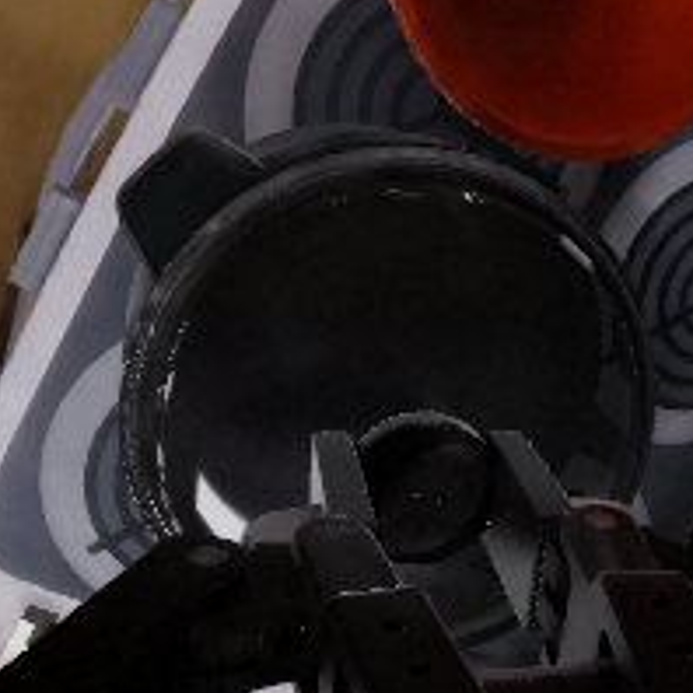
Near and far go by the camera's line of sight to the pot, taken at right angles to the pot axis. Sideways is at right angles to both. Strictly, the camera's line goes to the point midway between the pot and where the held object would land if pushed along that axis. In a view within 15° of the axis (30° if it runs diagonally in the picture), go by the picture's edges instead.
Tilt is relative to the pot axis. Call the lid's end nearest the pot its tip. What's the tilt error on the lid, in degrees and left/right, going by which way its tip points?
5.8° right
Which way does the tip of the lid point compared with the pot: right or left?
Right
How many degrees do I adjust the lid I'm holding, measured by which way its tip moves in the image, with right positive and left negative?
-5.8°
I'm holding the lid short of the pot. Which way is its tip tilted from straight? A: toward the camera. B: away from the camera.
B
